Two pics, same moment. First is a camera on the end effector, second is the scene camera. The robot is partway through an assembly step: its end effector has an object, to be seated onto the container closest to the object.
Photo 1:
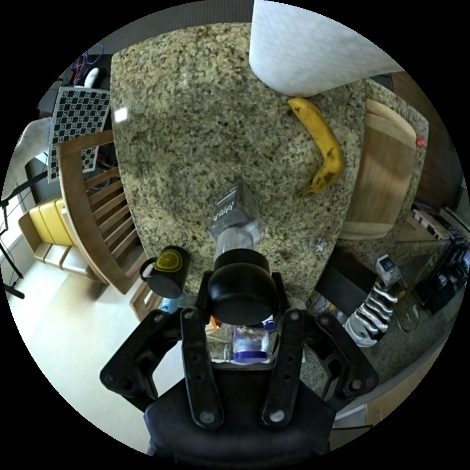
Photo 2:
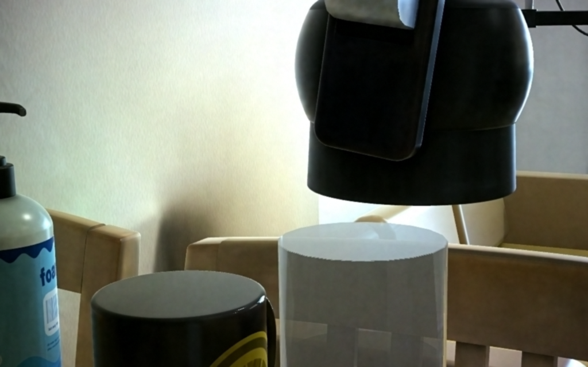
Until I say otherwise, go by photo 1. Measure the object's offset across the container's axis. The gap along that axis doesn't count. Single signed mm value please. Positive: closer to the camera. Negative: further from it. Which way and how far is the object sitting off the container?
14.7
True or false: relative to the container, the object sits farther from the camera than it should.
False
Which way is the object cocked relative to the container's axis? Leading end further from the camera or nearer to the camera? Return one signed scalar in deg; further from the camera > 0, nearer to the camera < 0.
+1
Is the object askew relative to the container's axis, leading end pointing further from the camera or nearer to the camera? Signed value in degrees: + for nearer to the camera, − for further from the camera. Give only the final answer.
-1
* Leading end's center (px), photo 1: [241, 269]
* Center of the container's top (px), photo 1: [234, 267]
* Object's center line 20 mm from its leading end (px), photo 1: [241, 288]
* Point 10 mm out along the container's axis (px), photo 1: [234, 275]
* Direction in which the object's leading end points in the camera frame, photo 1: [0.04, -0.57, 0.82]
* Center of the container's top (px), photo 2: [362, 239]
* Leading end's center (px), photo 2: [410, 186]
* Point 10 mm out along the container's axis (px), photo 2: [362, 200]
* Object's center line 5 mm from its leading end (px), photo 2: [410, 164]
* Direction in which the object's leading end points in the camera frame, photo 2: [0.00, 0.99, 0.17]
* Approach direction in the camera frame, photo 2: [0.01, 0.99, 0.17]
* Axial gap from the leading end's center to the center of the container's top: 1.55 cm
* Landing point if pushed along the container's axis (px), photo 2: [409, 251]
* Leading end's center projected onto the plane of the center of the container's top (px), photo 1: [241, 257]
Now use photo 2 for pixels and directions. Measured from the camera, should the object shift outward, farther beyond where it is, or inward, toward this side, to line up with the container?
Outward
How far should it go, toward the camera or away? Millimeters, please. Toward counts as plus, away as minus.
-11.4 mm
